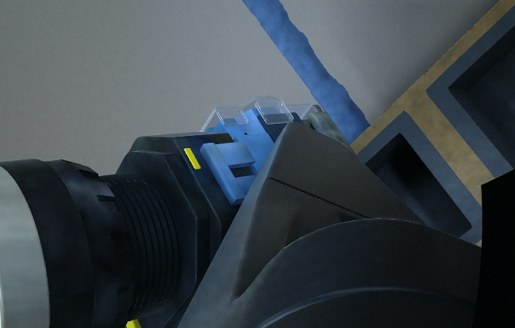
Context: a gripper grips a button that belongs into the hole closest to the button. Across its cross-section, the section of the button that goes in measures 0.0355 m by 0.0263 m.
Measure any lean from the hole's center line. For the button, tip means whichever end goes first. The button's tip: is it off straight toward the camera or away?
Toward, by 9.9°.
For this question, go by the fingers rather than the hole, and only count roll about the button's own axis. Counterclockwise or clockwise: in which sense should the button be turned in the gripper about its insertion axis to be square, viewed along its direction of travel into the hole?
Counterclockwise
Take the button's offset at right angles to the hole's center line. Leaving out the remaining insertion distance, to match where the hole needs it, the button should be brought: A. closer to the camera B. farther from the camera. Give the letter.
B
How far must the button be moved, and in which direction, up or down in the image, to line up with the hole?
7.4 mm down
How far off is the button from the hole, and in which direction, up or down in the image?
7.4 mm up
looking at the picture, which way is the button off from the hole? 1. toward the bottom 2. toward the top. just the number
2
